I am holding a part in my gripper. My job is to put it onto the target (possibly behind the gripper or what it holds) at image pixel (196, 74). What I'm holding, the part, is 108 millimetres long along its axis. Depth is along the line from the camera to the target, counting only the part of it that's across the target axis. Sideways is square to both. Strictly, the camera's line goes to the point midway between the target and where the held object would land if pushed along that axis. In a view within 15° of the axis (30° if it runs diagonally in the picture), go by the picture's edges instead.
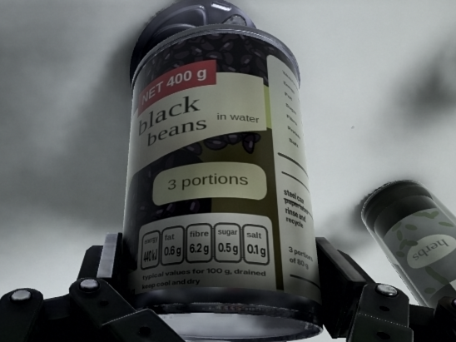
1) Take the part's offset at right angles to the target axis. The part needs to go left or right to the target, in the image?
Left
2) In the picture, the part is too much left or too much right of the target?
Too much right
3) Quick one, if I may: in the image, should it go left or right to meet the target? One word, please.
left
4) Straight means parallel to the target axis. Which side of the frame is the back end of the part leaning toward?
Left
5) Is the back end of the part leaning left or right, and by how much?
Left, 17°
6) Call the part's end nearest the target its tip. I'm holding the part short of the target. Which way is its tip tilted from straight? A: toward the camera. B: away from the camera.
A
